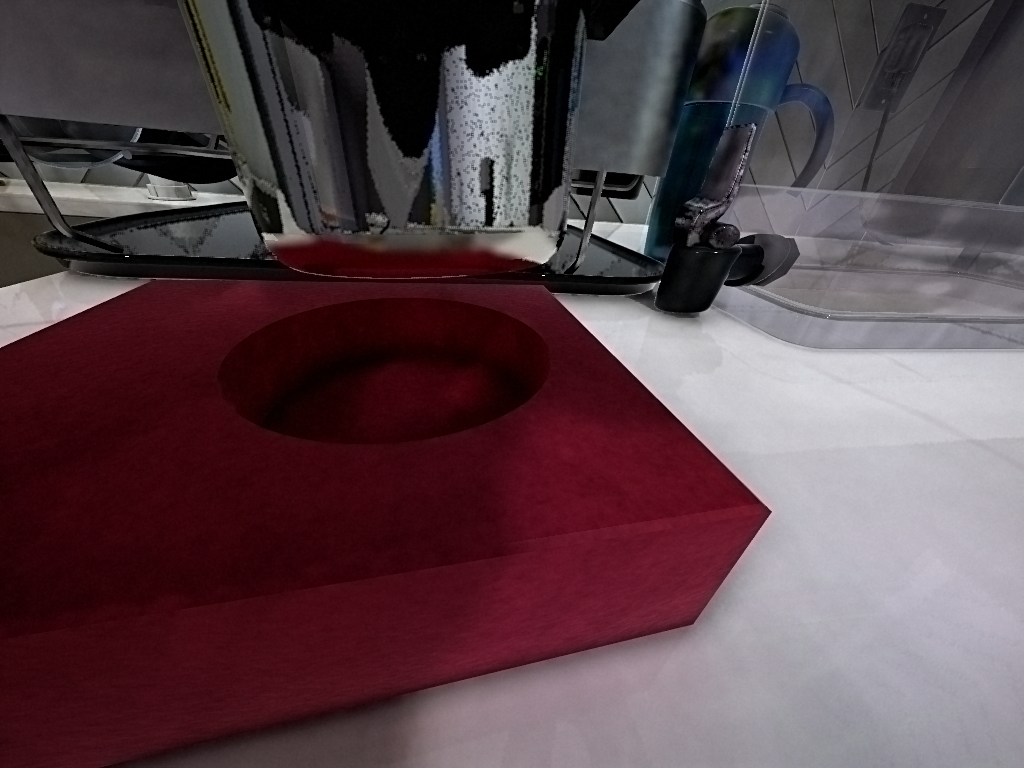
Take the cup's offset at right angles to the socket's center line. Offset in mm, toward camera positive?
-7 mm
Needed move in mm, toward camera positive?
7 mm
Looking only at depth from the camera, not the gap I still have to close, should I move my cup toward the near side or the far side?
Toward the near side.
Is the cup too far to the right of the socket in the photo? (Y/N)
Y
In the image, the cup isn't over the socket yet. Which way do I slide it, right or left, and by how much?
Left, 6 mm
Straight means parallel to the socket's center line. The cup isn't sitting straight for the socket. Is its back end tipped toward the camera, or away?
Away
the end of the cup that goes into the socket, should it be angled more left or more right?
left
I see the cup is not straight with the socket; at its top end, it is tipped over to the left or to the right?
It is tipped to the left.
